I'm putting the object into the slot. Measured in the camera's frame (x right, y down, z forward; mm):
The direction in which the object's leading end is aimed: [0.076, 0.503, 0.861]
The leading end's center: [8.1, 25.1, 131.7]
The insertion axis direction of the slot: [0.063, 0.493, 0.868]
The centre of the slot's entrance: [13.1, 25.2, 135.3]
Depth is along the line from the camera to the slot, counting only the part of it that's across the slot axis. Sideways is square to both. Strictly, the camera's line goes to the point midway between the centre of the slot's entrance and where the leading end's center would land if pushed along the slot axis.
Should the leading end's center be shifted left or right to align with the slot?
Right

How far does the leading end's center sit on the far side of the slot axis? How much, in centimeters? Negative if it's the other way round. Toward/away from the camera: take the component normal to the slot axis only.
-0.20

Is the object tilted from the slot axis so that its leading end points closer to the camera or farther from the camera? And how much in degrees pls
1° closer

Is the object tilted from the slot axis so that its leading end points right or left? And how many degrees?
1° right
